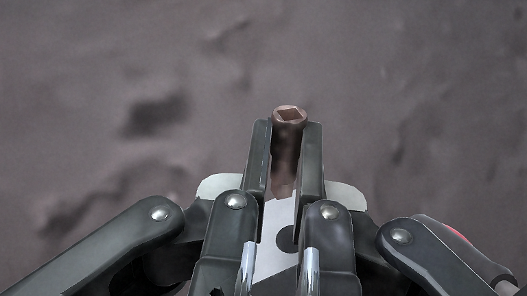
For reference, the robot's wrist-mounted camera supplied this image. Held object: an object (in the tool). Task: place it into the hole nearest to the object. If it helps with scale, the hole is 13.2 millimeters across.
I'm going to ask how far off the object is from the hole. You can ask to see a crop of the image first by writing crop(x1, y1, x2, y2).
crop(200, 80, 400, 280)
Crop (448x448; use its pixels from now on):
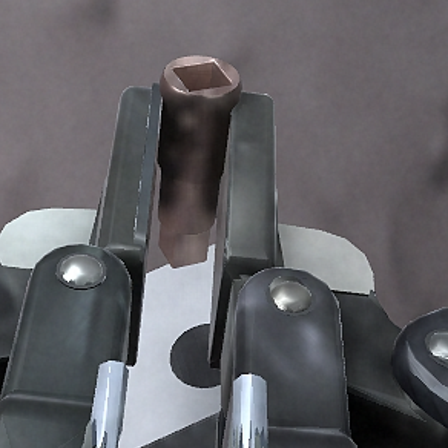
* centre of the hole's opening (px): [207, 355]
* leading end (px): [182, 254]
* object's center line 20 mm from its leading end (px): [193, 154]
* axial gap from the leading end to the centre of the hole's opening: 21.4 mm
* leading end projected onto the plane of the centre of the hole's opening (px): [203, 330]
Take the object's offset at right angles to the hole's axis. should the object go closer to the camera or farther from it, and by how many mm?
closer to the camera, 5.2 mm
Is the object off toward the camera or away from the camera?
away from the camera
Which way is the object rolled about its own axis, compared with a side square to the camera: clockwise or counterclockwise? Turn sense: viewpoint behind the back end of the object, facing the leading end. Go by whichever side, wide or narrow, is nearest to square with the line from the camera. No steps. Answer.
counterclockwise
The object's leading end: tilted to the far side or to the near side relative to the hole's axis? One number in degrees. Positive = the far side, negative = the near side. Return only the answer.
-7.0
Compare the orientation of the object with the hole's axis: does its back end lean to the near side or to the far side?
far side
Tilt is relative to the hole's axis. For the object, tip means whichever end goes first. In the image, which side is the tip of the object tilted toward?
Left
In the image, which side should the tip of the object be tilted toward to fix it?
Right
